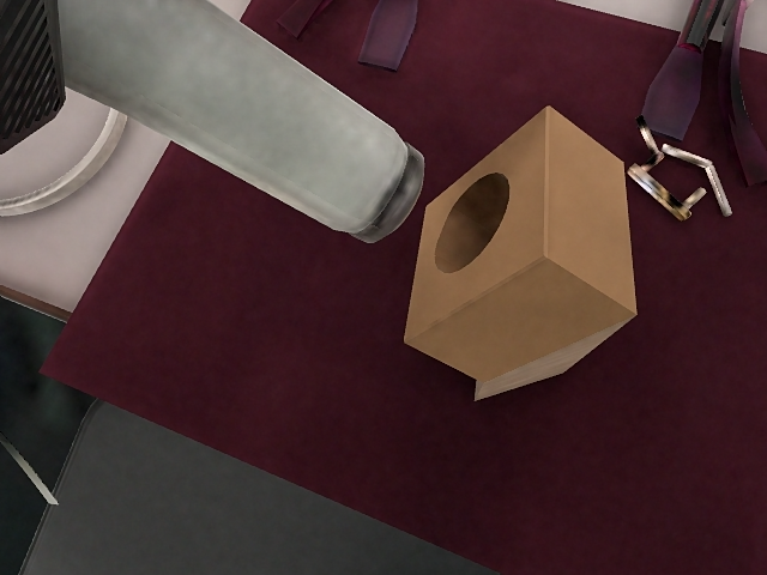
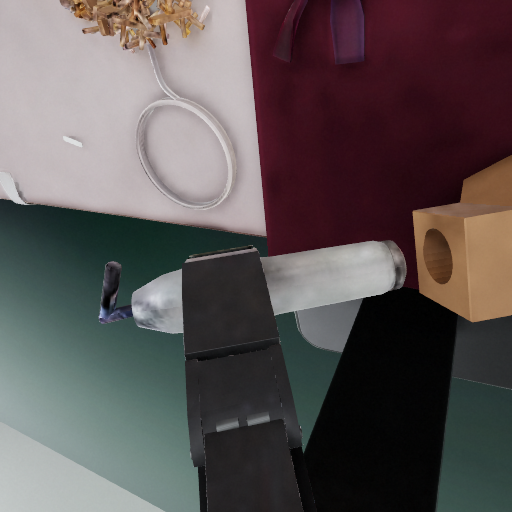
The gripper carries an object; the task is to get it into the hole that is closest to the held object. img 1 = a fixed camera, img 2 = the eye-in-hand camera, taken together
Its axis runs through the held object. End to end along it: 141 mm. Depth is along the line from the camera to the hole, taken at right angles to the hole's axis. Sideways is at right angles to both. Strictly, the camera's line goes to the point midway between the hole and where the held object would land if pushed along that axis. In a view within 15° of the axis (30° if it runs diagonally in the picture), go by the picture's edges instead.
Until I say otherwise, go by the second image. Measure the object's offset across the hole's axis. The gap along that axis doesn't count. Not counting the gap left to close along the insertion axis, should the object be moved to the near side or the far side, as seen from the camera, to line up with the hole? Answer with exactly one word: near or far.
near
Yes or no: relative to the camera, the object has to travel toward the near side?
Yes
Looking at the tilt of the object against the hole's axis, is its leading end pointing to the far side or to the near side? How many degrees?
1 degree to the far side
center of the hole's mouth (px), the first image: [469, 222]
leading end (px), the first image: [401, 203]
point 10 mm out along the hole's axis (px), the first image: [435, 201]
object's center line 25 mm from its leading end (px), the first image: [305, 143]
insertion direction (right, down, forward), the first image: [0.82, 0.44, 0.38]
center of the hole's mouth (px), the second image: [436, 256]
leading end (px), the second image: [398, 263]
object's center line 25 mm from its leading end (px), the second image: [346, 272]
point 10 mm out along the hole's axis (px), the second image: [415, 260]
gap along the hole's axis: 16.1 mm
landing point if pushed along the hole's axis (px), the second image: [431, 257]
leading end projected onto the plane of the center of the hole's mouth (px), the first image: [456, 236]
